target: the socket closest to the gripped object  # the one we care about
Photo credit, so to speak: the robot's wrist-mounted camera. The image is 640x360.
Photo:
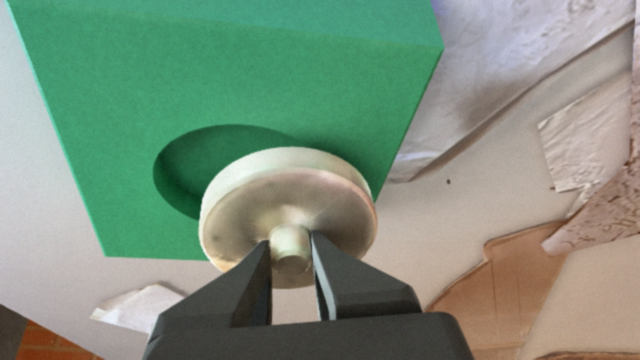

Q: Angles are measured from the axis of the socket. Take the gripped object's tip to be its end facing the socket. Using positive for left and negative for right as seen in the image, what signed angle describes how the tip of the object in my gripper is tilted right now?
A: 2.2°
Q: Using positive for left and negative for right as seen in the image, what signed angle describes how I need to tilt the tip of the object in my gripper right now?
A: -2.2°
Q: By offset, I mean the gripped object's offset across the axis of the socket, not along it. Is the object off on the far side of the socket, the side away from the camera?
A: Yes
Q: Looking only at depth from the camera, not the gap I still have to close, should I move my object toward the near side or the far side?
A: Toward the near side.
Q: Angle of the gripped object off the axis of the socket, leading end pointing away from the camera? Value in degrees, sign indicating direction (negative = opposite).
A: 11.2
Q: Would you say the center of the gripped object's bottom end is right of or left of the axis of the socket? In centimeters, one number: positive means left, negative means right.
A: -1.89
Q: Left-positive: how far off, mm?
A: -18.9 mm
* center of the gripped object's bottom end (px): (288, 212)
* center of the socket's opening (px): (242, 184)
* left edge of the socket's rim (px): (153, 181)
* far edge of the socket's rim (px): (243, 229)
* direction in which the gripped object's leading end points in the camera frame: [-0.10, -0.66, 0.74]
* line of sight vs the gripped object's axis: 45.5 degrees
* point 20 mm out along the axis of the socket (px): (239, 226)
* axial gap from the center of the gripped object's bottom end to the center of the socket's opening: 1.01 cm
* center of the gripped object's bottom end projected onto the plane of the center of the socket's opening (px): (288, 192)
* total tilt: 11.4 degrees
